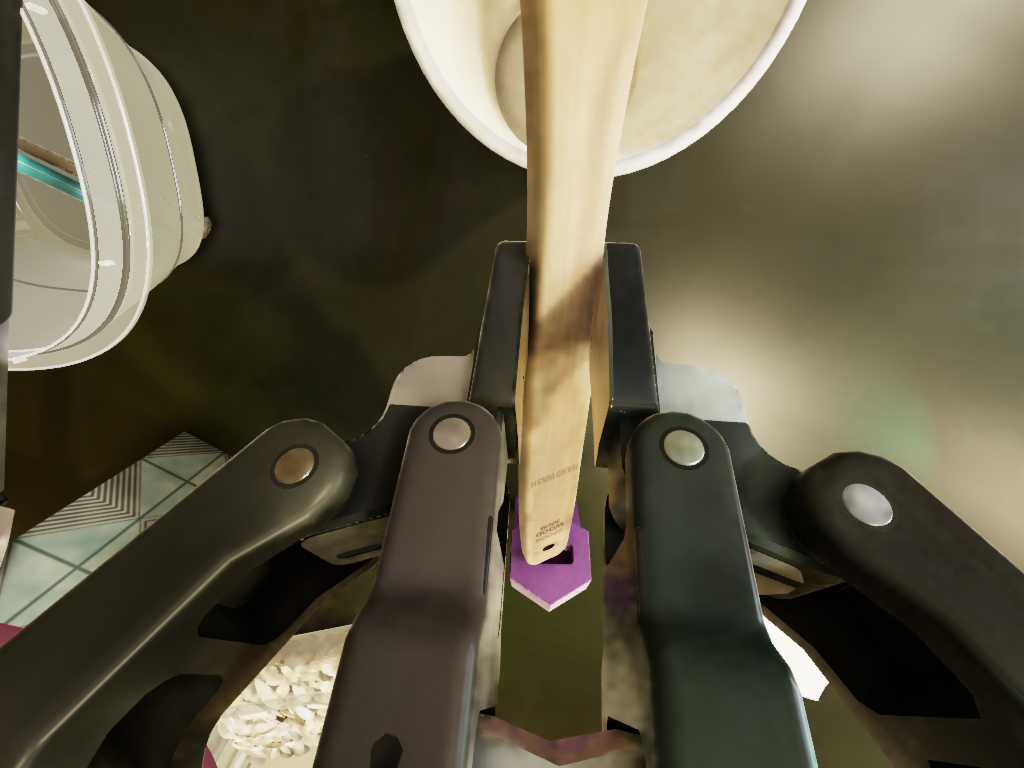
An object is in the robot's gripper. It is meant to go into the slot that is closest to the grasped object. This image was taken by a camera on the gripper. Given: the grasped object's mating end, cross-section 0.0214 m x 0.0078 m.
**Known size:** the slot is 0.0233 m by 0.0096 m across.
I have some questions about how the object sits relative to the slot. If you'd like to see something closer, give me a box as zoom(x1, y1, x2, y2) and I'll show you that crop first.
zoom(490, 480, 590, 580)
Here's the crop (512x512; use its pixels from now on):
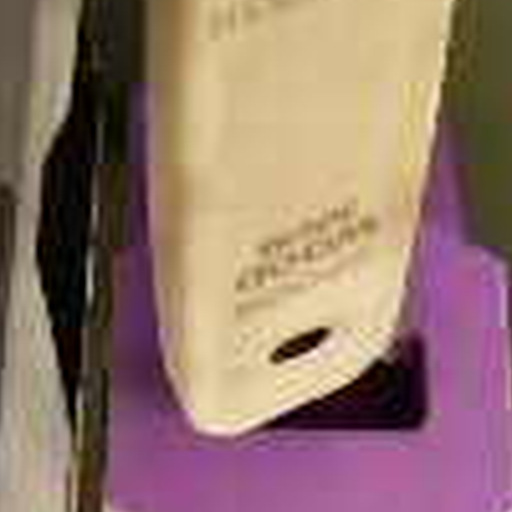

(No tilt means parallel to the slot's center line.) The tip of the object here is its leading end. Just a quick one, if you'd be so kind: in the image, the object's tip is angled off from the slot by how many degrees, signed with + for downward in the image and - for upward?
+4.1°

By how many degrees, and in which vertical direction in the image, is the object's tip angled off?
4.1° down

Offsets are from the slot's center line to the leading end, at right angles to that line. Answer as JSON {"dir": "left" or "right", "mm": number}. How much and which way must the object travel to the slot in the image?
{"dir": "right", "mm": 3.0}

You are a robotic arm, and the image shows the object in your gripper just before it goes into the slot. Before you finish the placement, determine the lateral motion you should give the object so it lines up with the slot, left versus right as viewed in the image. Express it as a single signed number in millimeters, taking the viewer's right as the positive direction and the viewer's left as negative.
+3.0 mm

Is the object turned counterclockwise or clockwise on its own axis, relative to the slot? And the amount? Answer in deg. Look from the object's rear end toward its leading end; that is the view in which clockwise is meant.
Counterclockwise, 25.3 degrees

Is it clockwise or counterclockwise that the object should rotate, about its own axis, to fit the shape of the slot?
Clockwise

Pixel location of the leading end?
(277, 375)

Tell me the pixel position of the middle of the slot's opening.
(307, 377)

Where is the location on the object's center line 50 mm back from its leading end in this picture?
(295, 181)

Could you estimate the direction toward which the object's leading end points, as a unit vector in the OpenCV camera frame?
[0.03, 0.62, 0.78]

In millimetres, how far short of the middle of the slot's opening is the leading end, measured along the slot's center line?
Hard to tell from nearly end-on: probably 0 to 9 mm. A side view would settle it.

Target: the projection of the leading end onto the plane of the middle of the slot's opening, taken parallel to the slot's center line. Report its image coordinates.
(277, 378)

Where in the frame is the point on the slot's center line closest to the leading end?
(307, 374)
